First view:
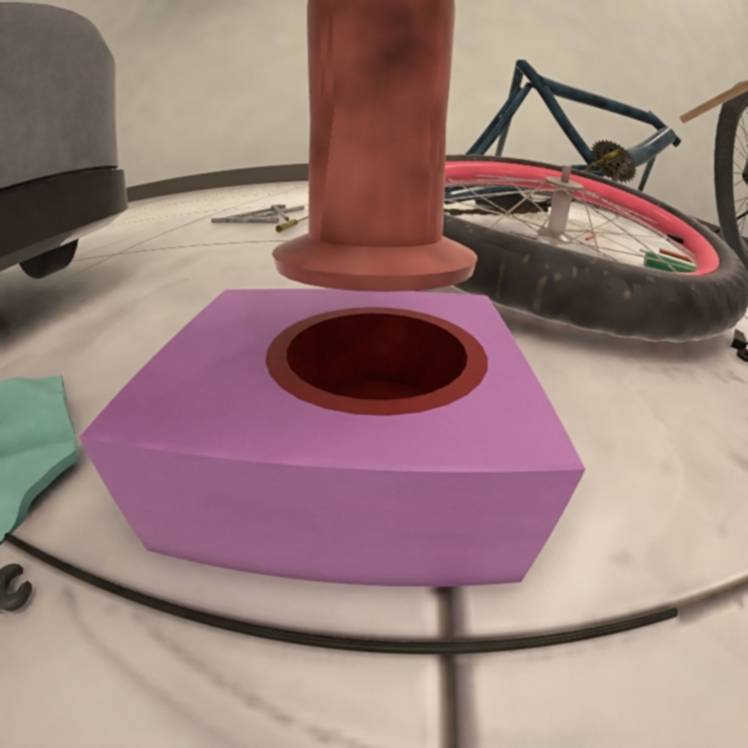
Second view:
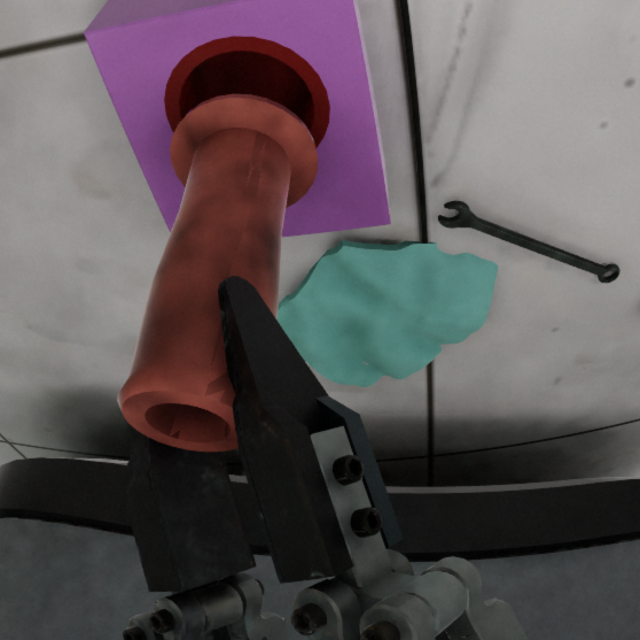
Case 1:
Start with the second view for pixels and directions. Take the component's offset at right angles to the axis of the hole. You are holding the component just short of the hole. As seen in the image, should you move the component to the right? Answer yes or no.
No
